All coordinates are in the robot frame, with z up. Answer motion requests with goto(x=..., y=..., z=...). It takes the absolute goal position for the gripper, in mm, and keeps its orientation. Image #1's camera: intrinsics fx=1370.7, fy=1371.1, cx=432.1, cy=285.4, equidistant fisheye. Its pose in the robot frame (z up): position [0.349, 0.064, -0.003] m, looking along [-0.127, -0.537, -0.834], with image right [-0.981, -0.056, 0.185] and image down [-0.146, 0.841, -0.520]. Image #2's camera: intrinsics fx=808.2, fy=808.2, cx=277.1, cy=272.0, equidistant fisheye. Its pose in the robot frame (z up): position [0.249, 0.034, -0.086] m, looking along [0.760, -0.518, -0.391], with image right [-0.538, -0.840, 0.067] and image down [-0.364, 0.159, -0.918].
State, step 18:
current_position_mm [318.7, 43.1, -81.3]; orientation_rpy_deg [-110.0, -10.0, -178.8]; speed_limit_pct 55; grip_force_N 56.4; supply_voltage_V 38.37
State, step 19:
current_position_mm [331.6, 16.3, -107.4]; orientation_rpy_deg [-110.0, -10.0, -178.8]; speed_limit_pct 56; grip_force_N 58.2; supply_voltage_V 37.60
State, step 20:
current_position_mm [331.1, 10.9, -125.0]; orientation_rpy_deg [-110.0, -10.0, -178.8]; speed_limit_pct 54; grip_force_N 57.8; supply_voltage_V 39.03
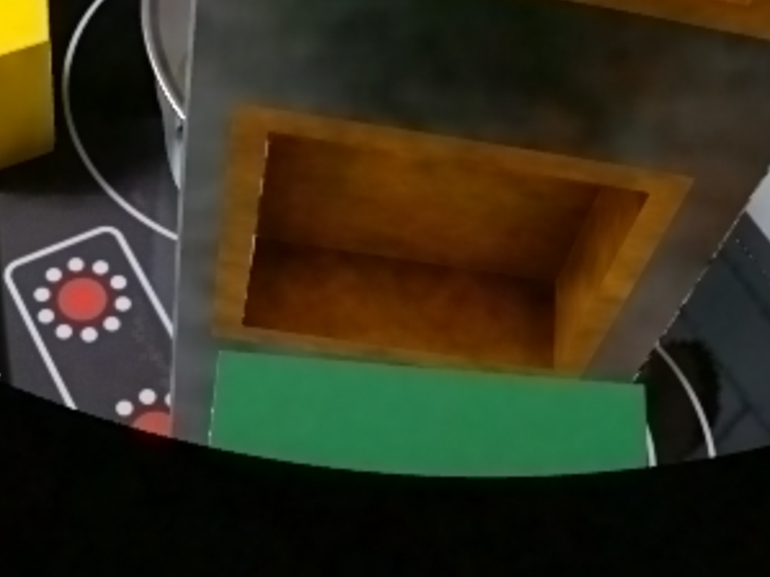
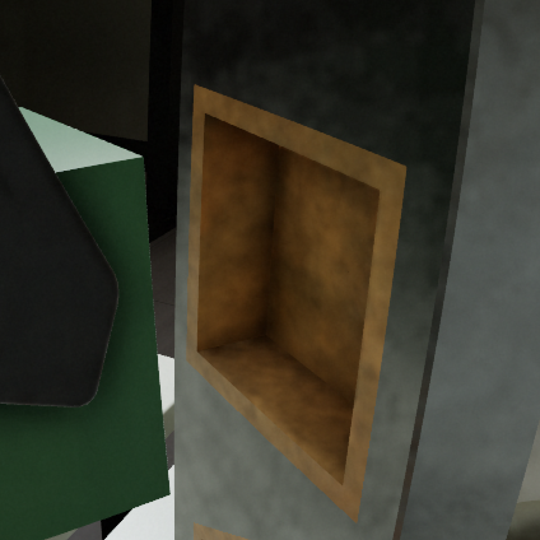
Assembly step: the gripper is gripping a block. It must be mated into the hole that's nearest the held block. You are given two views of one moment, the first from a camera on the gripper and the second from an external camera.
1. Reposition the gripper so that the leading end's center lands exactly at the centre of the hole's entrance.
goto(x=330.1, y=-14.3, z=-129.8)
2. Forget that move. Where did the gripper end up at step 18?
[318.7, 43.1, -81.3]
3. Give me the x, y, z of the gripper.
[331.1, 10.9, -125.0]
